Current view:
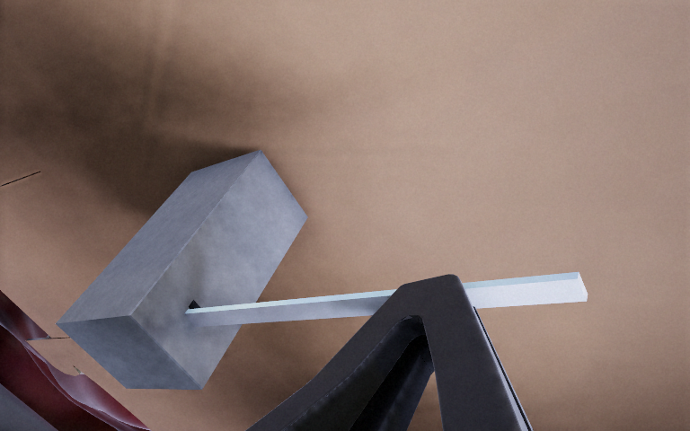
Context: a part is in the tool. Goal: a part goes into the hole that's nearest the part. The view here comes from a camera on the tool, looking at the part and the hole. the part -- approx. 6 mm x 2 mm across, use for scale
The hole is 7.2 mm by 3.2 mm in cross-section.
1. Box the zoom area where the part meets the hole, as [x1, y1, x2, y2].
[150, 260, 250, 360]
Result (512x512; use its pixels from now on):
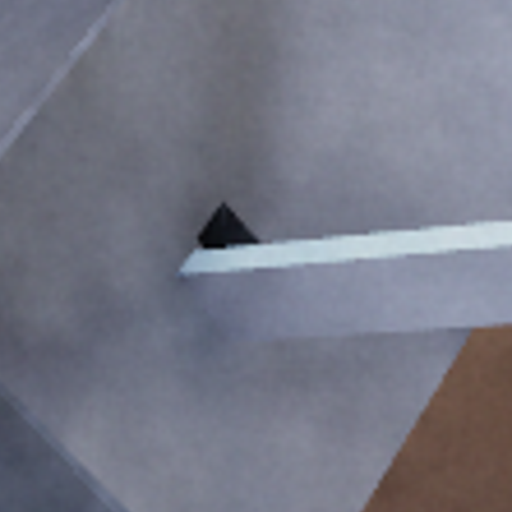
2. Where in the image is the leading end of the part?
[213, 297]
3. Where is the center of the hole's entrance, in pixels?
[244, 257]
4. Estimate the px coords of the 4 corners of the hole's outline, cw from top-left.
[223, 200], [291, 276], [265, 314], [195, 238]
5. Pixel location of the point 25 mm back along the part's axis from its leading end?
[488, 274]
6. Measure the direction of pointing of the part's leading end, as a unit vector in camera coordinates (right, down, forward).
[-0.79, 0.16, 0.59]
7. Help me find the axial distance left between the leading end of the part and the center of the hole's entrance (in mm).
0.2 mm
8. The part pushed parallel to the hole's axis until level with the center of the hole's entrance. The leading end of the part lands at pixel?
[211, 297]
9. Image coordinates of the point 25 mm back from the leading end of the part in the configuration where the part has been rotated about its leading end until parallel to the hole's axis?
[493, 269]
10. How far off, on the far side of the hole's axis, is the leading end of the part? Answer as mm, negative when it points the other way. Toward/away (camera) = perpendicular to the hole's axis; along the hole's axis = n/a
-2.7
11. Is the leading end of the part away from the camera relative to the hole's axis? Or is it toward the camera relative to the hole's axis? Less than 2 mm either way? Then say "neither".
Toward
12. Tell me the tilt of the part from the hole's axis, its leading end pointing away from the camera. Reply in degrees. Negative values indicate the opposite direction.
1
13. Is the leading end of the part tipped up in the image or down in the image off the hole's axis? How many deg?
Up, 1°
